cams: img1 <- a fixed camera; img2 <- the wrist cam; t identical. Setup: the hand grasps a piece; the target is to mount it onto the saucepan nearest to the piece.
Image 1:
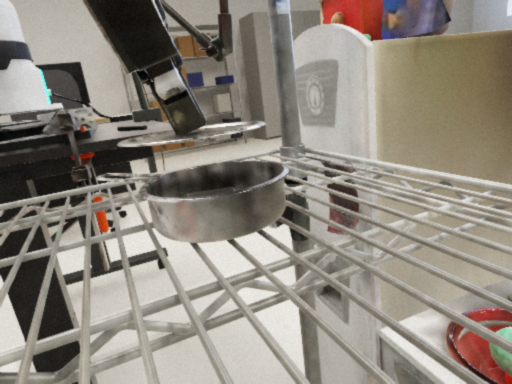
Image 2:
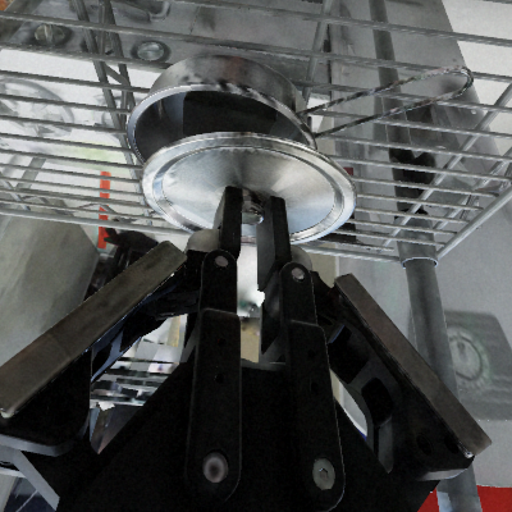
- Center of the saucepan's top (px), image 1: [215, 175]
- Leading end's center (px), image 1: [194, 135]
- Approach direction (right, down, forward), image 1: [0.12, 0.95, 0.28]
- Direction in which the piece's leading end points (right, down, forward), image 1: [0.13, 0.96, 0.26]
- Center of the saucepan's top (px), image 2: [222, 155]
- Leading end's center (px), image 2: [248, 198]
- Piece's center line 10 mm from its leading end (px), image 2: [246, 217]
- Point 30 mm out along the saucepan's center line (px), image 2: [212, 205]
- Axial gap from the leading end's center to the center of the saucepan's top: 27.0 mm
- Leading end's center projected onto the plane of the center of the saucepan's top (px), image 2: [254, 153]
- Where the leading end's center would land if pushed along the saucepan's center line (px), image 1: [200, 173]
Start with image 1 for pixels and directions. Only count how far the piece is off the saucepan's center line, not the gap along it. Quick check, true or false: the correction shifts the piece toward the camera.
True
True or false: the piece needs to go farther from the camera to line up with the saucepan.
False
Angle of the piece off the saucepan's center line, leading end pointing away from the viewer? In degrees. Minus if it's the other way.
-1
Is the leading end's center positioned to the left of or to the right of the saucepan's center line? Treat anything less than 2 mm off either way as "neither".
Left
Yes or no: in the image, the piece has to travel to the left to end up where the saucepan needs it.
No
